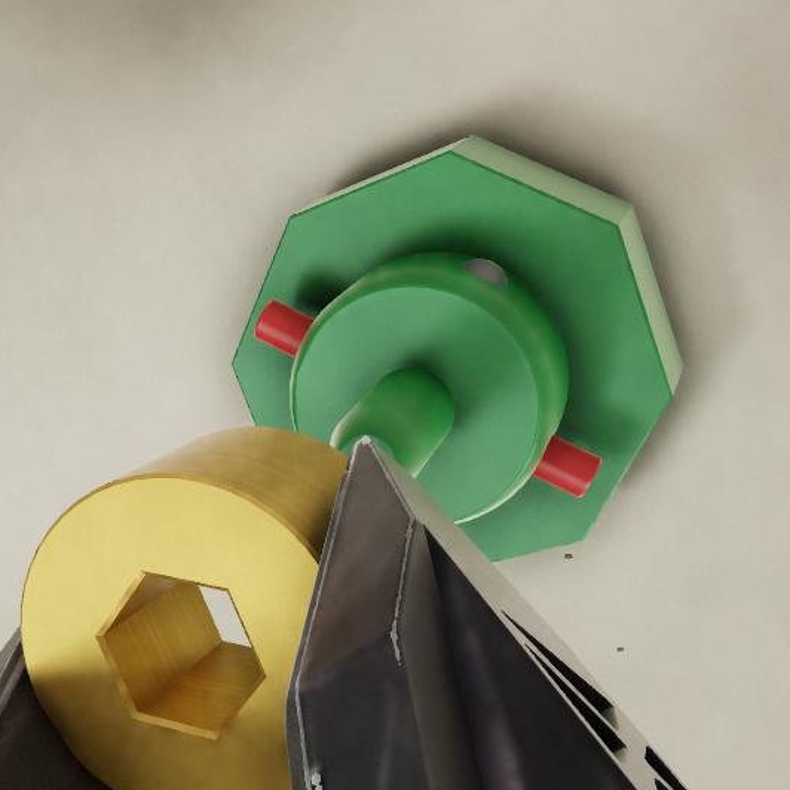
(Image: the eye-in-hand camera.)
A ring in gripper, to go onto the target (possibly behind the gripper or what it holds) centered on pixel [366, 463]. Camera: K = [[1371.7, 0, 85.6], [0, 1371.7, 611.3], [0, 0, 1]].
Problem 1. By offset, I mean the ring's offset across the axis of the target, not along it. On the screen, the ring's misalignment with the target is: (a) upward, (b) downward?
(b) downward
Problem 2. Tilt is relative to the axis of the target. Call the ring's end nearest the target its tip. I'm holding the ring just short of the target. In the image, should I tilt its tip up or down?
Up
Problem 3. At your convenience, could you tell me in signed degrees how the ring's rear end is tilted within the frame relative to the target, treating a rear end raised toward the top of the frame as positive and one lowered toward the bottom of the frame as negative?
+6.7°
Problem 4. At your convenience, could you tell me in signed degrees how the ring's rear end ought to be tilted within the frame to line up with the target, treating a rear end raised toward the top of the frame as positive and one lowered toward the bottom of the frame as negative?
-6.7°
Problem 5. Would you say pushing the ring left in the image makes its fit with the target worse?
Yes
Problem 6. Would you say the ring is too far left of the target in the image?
Yes
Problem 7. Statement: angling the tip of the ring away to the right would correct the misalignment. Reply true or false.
false
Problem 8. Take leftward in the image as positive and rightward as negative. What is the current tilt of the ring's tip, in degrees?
-1.7°
